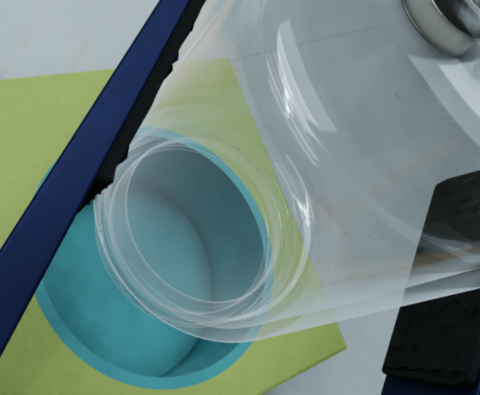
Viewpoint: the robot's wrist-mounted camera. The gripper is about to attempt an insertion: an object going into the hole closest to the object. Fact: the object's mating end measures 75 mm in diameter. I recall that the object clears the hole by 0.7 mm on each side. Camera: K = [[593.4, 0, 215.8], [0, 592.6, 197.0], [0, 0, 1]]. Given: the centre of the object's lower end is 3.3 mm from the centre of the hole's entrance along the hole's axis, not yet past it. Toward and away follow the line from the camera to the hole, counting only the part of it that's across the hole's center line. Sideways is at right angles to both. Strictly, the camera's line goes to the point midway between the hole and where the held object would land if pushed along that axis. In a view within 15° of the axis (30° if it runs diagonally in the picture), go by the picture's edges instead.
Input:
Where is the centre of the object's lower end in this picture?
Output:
[188, 230]
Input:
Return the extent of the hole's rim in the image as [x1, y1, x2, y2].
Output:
[37, 135, 265, 376]
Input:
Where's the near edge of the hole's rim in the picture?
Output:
[57, 312]
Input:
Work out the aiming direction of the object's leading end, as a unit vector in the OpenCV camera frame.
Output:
[-0.46, 0.32, 0.83]
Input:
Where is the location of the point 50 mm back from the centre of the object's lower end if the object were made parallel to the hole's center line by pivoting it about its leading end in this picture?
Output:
[282, 172]
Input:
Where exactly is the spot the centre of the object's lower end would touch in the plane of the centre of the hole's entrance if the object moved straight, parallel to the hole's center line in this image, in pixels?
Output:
[183, 233]
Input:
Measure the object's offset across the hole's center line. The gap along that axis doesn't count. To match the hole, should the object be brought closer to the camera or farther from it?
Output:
Closer
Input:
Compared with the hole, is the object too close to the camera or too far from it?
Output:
Too far
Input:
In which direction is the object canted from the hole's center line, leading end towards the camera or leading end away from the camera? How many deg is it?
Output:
away, 3°
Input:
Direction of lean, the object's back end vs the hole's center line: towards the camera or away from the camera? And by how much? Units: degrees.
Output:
towards, 3°
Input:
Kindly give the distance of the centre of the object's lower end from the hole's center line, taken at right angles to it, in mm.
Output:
9.4 mm
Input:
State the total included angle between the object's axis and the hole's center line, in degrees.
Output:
3°
